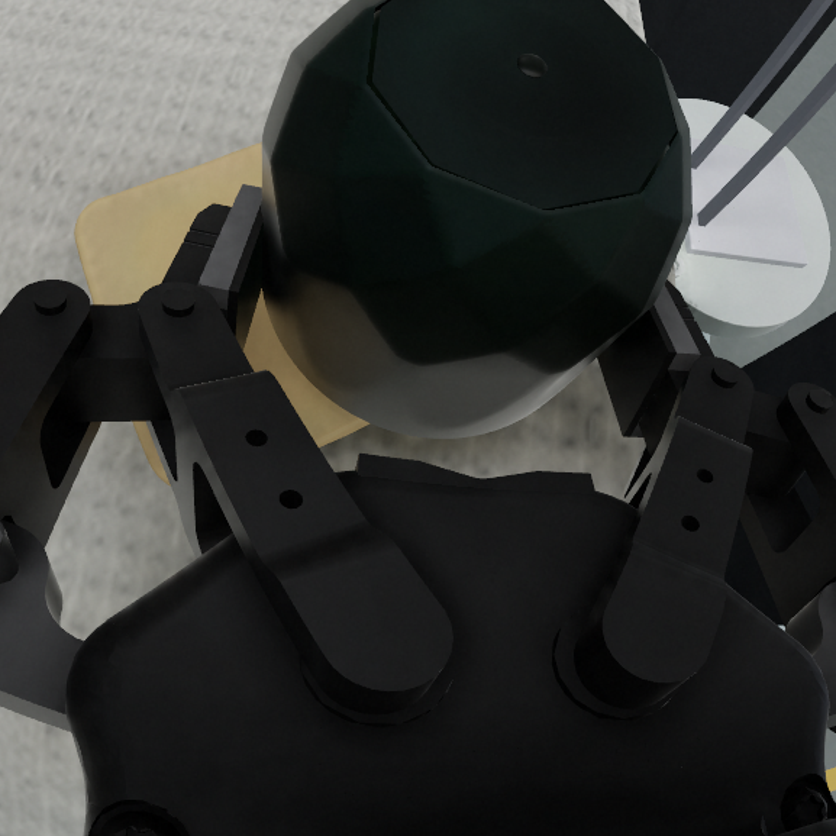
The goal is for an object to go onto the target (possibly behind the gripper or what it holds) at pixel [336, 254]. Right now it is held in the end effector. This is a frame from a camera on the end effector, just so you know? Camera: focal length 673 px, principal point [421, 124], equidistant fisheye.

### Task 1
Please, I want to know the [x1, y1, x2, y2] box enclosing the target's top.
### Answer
[62, 73, 609, 501]
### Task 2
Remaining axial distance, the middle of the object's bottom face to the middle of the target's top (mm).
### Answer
10 mm
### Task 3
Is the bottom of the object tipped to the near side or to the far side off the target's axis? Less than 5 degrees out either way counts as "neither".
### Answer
neither
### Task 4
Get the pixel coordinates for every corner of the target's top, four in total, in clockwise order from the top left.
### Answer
[62, 207], [461, 73], [609, 285], [165, 501]
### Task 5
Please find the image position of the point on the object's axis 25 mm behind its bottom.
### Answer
[462, 211]
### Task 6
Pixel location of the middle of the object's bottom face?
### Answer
[436, 267]
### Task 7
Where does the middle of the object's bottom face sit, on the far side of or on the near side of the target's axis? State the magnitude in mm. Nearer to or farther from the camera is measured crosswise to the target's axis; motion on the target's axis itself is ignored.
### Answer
0 mm
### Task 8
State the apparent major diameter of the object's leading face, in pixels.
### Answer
341
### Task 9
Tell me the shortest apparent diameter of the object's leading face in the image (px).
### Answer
303
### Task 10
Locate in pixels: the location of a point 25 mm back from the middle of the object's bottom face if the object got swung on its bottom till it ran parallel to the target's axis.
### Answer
[463, 212]
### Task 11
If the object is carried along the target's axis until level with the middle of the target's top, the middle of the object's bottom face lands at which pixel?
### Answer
[428, 284]
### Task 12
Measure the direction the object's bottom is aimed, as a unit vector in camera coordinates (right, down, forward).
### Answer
[-0.18, 0.60, 0.78]
